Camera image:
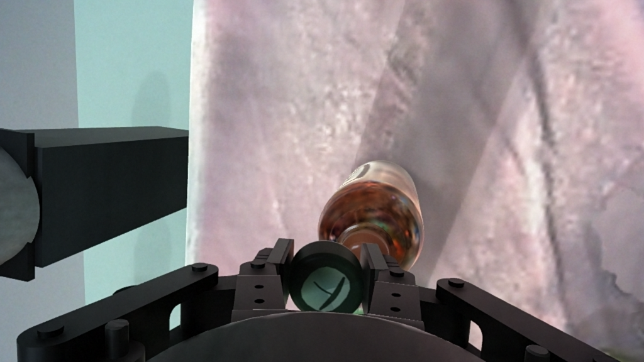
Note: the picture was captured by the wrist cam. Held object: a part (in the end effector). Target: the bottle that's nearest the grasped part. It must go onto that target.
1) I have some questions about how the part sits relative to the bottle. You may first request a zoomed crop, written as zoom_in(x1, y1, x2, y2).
zoom_in(240, 170, 400, 330)
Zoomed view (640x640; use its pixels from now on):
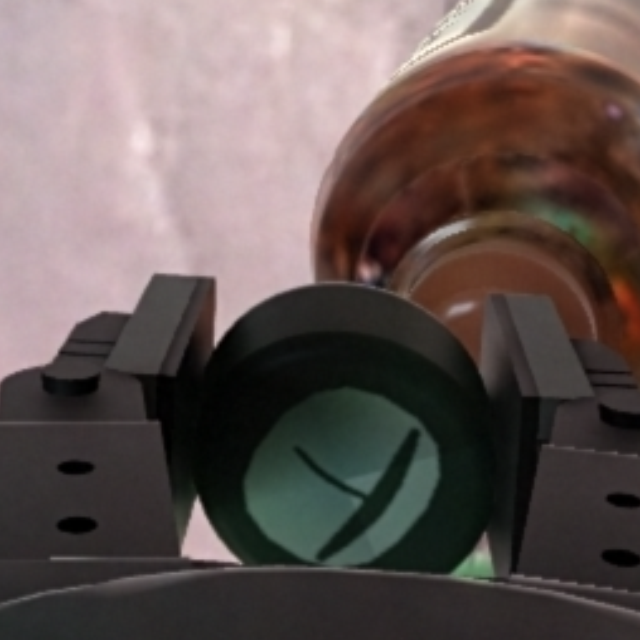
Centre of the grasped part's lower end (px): (344, 405)
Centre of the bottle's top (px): (490, 364)
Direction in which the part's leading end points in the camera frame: [0.04, -0.24, 0.97]
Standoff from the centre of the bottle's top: 0.0364 m
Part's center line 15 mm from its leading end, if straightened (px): (318, 460)
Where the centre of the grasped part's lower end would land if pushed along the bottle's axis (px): (391, 303)
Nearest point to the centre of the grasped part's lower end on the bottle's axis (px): (463, 479)

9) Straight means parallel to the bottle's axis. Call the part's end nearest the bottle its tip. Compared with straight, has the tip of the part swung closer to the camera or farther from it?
closer

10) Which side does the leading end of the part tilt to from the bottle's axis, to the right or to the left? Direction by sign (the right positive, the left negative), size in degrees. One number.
-9

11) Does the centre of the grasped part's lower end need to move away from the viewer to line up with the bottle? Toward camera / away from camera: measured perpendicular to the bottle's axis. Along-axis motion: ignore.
Yes

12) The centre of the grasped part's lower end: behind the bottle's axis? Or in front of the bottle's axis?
In front
